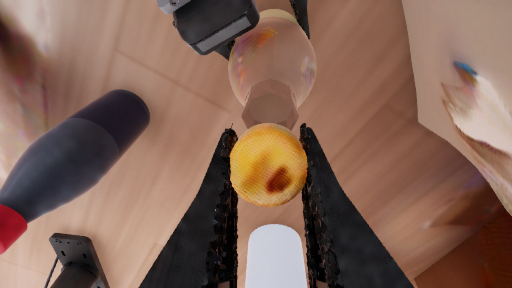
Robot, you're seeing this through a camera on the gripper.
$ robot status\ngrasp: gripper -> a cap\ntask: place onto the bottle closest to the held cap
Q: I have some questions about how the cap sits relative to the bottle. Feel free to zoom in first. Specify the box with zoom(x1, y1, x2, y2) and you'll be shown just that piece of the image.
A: zoom(190, 60, 380, 250)
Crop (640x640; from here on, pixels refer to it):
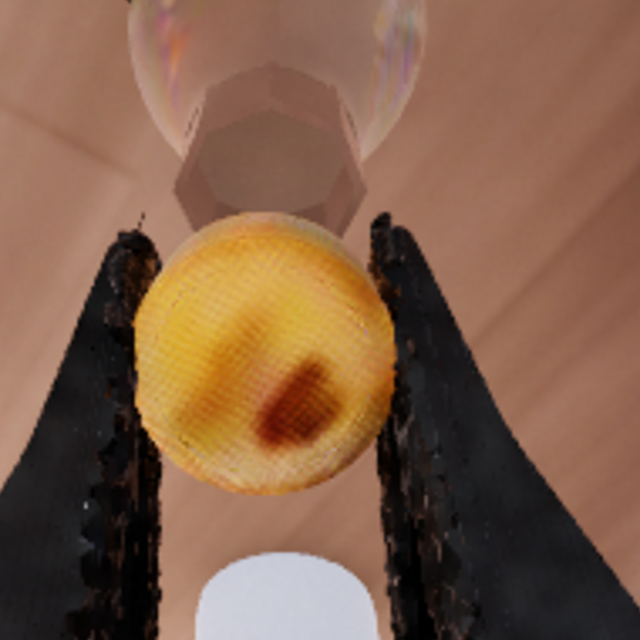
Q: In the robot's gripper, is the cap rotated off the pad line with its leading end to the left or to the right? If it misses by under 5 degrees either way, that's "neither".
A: neither
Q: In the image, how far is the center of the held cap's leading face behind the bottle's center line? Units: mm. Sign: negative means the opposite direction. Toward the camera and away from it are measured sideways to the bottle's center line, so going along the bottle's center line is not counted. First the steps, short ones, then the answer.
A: Leading end at (263, 327), bottle at (268, 191)
Gap along the axis ≈ 10.6 mm
Pushed straight on, it lands at (265, 286)
Its miss has a component of 94.8 px away from the viewer
Scale that way ≈ 6.14 px/mm
Offset = 94.8 / 6.14 = 15.4 mm
Final answer: +15.4
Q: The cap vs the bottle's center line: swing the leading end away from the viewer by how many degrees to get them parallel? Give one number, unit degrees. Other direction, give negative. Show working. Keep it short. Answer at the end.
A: Leading end at (263, 327)
10 mm back along its center line: (262, 349)
If it were straight, that would be at (261, 372)
The difference has a component of 21.0 px toward the viewer
At about 6.33 px/mm, that's 21.0 / 6.33 = 3.3 mm
Its tail end leans asin(3.3 / 10) = 19° that way, so its leading end points away from the viewer
Final answer: -19
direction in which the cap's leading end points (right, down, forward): [0.06, -0.22, 0.97]
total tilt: 19 degrees
